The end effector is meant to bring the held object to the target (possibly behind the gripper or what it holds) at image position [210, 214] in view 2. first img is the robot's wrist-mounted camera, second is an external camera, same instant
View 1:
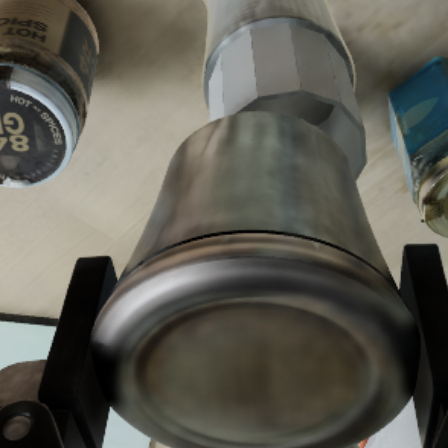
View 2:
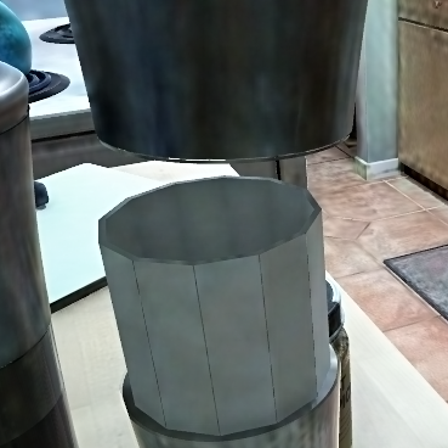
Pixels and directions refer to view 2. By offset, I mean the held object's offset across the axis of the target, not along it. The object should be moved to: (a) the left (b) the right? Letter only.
a
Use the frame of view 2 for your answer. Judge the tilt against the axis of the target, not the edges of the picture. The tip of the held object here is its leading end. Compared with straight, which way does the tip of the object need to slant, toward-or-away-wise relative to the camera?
Away from the camera
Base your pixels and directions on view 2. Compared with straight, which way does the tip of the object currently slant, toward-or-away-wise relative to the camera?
Toward the camera
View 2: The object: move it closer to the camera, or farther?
Closer
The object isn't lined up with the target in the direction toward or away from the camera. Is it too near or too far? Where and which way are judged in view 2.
Too far
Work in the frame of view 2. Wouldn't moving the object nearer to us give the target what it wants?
Yes
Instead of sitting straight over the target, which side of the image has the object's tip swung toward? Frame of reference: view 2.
Left
